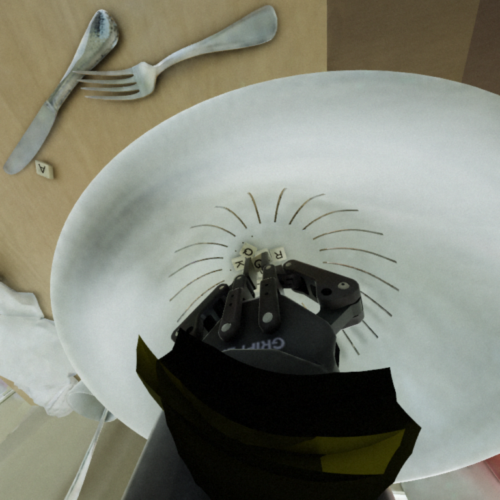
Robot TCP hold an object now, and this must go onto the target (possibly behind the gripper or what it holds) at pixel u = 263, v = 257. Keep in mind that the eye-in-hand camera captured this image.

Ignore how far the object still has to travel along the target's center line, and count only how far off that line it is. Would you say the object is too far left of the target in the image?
Yes
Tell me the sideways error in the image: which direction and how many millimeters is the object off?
Left, 5.1 mm
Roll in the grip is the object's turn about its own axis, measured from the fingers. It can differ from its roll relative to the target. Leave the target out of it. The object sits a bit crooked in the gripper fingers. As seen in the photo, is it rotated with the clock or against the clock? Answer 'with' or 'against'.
against
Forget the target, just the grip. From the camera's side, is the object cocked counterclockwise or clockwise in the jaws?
counterclockwise
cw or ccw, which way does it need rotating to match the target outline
cw
